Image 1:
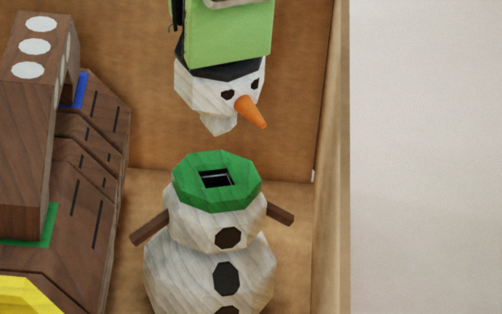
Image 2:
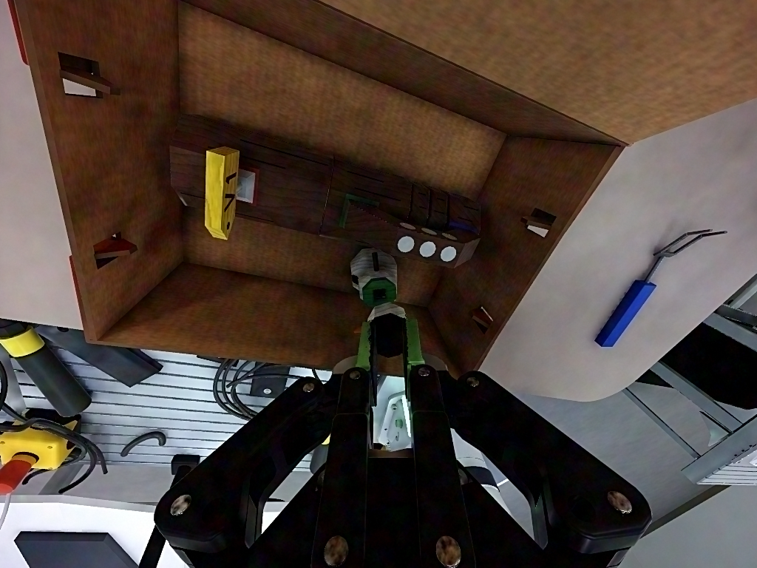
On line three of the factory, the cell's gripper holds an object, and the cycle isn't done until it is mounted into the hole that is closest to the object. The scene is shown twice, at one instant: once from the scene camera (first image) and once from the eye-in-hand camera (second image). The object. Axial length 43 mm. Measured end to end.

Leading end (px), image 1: [217, 128]
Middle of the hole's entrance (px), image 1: [216, 175]
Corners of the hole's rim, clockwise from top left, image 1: [195, 167], [228, 163], [238, 183], [205, 187]
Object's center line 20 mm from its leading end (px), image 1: [219, 77]
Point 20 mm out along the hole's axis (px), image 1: [221, 119]
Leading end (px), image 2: [387, 306]
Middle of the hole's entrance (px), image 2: [379, 295]
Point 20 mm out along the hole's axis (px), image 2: [384, 310]
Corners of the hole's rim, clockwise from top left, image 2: [372, 290], [386, 288], [386, 300], [373, 301]
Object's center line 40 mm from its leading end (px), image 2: [389, 342]
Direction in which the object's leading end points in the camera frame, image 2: [-0.01, -0.44, 0.90]
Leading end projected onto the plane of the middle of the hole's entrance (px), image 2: [383, 294]
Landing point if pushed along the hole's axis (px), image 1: [214, 169]
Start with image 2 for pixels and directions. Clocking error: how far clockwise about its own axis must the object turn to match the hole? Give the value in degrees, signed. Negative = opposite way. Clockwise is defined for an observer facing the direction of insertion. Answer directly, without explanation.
16
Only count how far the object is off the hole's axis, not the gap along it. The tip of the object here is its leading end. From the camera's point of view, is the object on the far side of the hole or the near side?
The far side
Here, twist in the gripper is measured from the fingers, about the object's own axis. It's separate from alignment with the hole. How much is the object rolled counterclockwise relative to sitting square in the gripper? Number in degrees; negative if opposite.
16
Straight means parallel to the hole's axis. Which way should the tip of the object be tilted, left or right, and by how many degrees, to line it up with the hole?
Left, 6 degrees
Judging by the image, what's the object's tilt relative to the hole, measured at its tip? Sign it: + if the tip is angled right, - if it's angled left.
6°
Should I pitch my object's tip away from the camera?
No.
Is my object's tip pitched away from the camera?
Yes.
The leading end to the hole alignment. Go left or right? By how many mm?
Left, 3 mm
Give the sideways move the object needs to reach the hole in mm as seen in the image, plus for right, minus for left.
-3 mm
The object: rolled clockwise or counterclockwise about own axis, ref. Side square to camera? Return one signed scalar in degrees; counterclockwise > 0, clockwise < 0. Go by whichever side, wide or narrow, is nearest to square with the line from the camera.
15
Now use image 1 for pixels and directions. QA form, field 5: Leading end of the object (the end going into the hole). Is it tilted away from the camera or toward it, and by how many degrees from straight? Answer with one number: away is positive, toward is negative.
9°
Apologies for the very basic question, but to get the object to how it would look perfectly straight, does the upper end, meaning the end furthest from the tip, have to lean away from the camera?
Yes
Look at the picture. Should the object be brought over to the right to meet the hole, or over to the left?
right
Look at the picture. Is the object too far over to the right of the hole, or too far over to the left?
left
